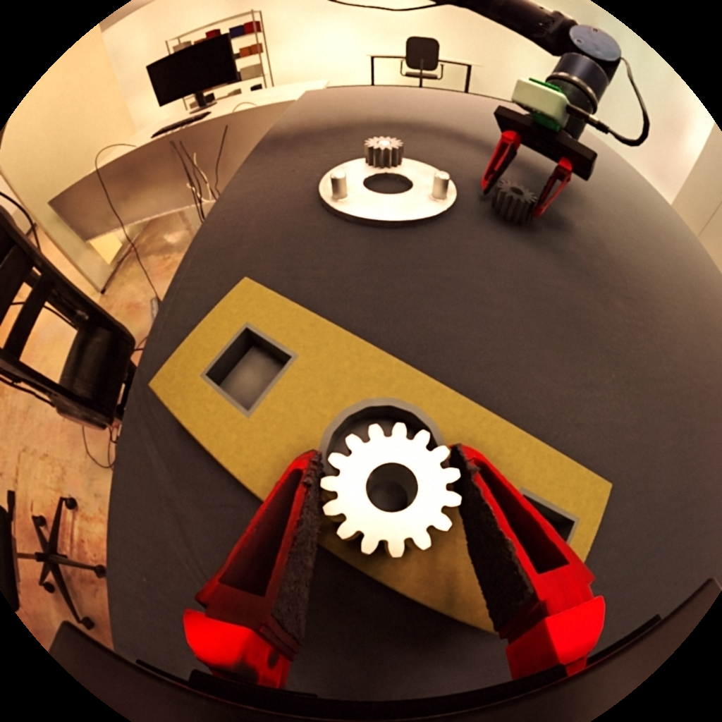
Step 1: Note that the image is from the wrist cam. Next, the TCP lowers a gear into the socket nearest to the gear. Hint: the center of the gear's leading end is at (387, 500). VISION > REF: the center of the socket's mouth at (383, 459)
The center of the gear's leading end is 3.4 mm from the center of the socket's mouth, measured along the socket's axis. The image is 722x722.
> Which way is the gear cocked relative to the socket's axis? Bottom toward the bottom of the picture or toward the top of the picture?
down
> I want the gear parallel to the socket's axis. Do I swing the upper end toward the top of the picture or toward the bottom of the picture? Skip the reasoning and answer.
down
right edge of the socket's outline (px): (439, 456)
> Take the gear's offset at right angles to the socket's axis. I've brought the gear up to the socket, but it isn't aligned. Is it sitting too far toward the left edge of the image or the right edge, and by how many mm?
The right edge, 1.3 mm
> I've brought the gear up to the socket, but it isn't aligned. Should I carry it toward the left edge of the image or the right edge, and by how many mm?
The left edge, 1.3 mm
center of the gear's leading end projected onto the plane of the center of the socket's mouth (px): (387, 500)
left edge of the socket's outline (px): (325, 459)
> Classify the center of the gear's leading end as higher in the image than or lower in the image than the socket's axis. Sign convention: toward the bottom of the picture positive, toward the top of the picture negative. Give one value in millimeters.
16.2
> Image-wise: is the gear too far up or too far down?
Too far down
